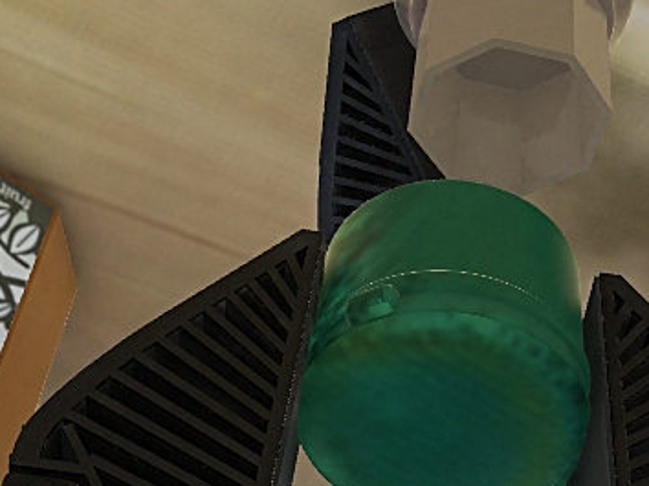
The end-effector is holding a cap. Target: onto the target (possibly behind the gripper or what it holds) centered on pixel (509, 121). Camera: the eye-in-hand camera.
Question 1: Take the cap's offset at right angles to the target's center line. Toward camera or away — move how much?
8.9 mm toward the camera.
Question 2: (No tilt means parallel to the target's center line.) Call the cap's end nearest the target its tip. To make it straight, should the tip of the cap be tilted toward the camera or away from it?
The tip should be tilted 6° toward the camera.
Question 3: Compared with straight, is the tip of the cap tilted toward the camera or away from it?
The tip is tilted 6° away from the camera.
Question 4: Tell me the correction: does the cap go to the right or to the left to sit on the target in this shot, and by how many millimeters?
To the right, 6.5 millimeters
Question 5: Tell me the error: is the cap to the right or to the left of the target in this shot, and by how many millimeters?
To the left, 6.5 millimeters
